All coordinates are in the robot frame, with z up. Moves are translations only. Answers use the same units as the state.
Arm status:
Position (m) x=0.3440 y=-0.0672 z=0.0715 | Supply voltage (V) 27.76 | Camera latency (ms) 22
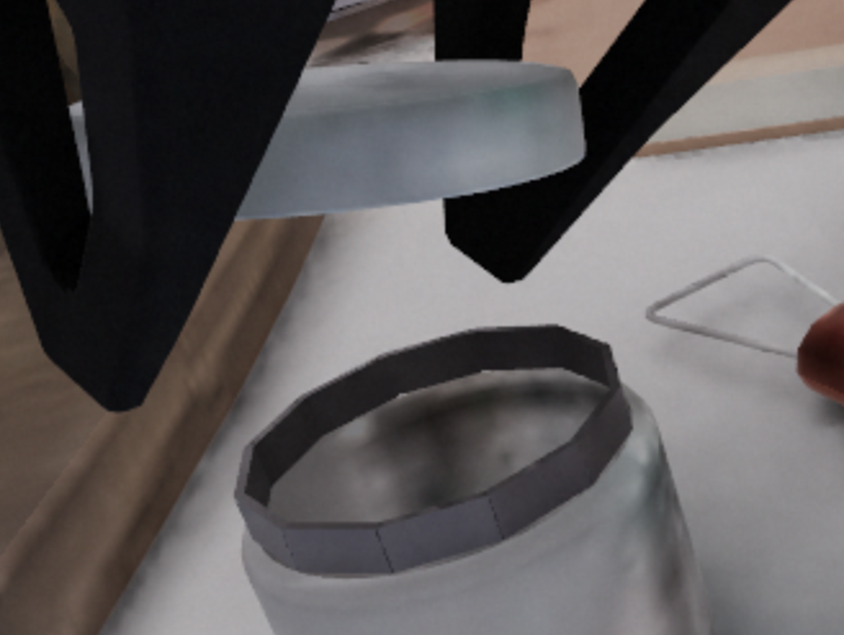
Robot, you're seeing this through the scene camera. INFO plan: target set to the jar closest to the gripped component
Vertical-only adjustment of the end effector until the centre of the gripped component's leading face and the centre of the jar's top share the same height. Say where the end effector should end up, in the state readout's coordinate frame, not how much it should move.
x=0.3440 y=-0.0672 z=0.0322
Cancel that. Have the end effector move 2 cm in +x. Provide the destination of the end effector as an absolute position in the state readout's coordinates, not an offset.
x=0.3640 y=-0.0672 z=0.0715
